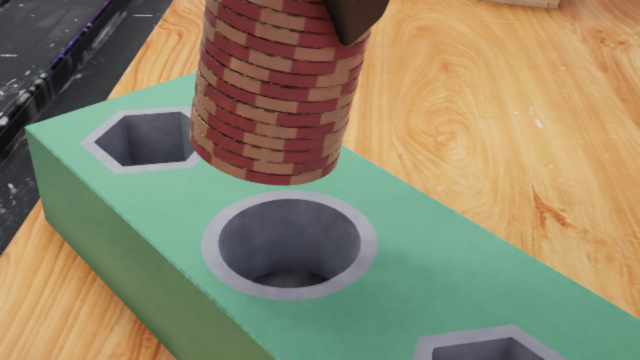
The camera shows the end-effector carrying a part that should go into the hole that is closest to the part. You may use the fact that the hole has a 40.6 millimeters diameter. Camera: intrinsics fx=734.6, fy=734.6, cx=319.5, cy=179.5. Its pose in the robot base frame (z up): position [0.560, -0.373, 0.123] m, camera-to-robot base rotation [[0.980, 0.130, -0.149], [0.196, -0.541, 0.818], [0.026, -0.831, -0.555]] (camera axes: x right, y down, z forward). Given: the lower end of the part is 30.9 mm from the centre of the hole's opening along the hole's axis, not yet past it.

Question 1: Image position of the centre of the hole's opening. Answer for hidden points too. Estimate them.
(289, 239)

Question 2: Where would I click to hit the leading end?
(265, 143)

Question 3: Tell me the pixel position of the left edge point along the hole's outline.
(218, 240)

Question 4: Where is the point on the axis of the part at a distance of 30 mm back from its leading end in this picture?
(284, 37)

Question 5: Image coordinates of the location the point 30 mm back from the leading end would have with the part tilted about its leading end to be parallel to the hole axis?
(263, 36)

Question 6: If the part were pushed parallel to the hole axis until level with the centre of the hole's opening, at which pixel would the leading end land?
(266, 236)

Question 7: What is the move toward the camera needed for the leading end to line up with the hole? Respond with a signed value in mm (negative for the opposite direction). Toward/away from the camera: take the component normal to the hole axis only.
1.6

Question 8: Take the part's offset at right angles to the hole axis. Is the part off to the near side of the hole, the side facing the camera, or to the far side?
far

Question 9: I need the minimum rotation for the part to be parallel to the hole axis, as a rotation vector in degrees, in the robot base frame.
[3, -10, 0]

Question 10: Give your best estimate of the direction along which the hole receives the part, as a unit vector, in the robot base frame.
[0.00, 0.00, -1.00]

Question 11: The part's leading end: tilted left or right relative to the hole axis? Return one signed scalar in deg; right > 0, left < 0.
-10

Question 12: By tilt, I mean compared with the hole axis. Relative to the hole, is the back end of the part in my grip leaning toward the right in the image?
Yes
